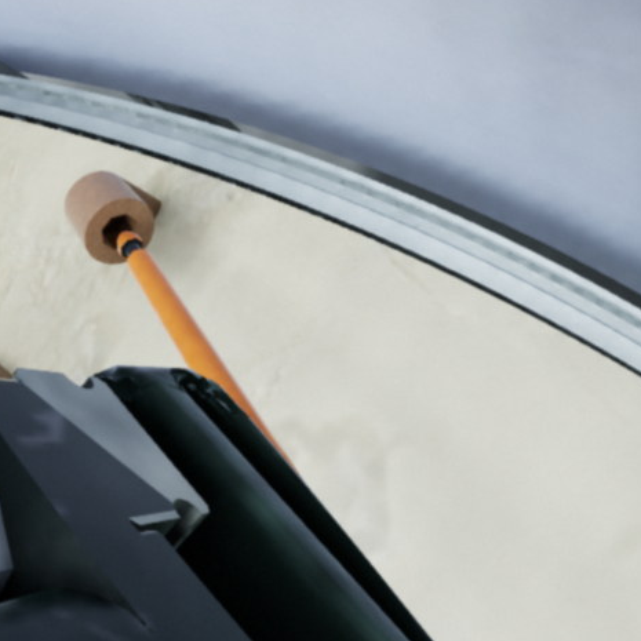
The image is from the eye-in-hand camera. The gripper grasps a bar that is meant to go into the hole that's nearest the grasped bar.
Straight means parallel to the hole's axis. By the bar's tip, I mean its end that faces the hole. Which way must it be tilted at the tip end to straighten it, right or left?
left
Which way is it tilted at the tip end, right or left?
right
